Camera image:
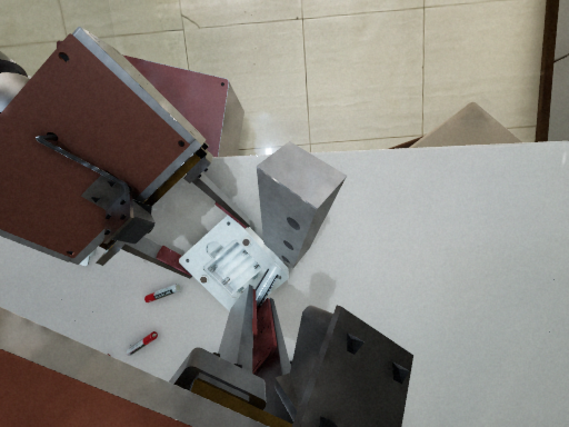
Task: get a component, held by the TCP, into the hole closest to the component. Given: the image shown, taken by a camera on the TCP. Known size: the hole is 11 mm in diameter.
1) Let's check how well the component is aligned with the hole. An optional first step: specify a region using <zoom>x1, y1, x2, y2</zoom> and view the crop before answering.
<zoom>210, 220, 330, 340</zoom>
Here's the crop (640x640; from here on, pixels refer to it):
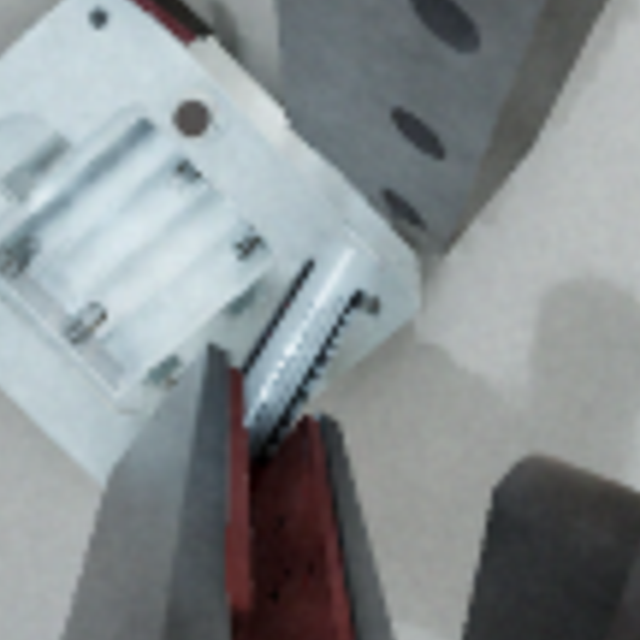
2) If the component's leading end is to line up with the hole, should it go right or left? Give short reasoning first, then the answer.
Leading end at (356, 245), hole at (418, 134)
Gap along the axis ≈ 20.0 mm
Pushed straight in, it lands at (443, 144)
Its miss has a component of 25.6 px right
Scale that way ≈ 6.6 px/mm
Offset = 25.6 / 6.6 = 3.9 mm
Answer: left
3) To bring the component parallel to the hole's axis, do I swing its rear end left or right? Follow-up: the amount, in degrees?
10° left
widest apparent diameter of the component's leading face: 72 px
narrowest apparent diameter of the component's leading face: 4 px
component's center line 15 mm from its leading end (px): (298, 342)
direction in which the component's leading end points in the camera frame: [0.52, -0.80, 0.31]
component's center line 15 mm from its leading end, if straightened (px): (283, 329)
